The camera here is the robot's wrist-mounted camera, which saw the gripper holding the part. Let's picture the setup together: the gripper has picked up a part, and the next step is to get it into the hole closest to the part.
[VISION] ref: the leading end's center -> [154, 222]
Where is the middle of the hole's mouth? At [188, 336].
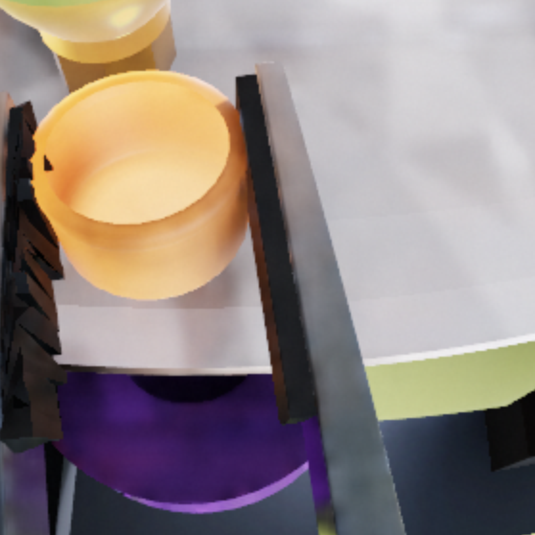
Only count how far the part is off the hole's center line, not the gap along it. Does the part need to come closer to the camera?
Yes.

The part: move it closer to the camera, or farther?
Closer

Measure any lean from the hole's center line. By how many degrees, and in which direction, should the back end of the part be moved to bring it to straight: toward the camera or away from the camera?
7°, toward the camera

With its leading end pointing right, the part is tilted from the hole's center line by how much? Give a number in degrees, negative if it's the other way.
0
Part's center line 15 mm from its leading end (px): [139, 164]
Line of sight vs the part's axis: 35 degrees
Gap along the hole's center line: 53.4 mm
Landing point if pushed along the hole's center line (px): [183, 328]
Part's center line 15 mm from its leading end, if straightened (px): [142, 174]
